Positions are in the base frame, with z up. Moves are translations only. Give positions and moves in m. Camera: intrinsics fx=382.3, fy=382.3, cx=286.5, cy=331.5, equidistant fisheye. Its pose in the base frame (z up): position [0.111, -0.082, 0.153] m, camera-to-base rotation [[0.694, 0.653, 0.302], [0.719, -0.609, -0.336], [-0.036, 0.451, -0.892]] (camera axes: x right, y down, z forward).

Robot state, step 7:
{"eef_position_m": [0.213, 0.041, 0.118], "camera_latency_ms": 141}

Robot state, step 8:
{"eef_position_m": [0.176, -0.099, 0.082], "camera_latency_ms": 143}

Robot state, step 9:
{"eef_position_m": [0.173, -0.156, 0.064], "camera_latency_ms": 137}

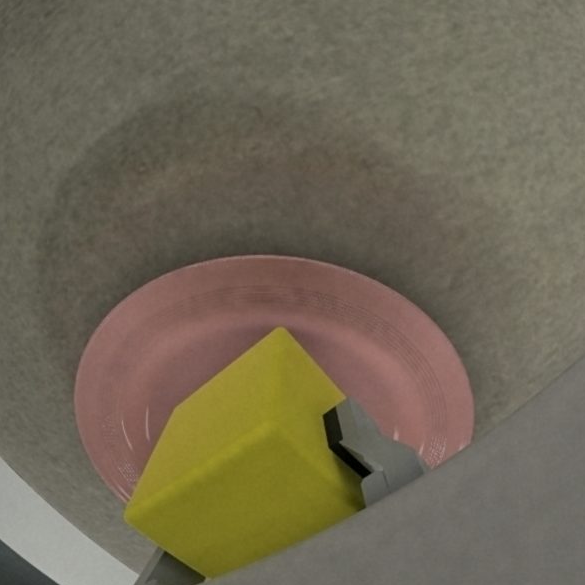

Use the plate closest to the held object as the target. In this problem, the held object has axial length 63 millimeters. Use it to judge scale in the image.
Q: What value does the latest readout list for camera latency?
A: 137 ms
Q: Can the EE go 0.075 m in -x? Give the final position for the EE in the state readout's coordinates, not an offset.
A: [0.098, -0.156, 0.064]
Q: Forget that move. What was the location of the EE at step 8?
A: [0.176, -0.099, 0.082]
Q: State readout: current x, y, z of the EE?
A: [0.173, -0.156, 0.064]
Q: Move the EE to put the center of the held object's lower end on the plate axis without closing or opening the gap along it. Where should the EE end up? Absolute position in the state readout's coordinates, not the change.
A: [0.195, -0.182, 0.064]
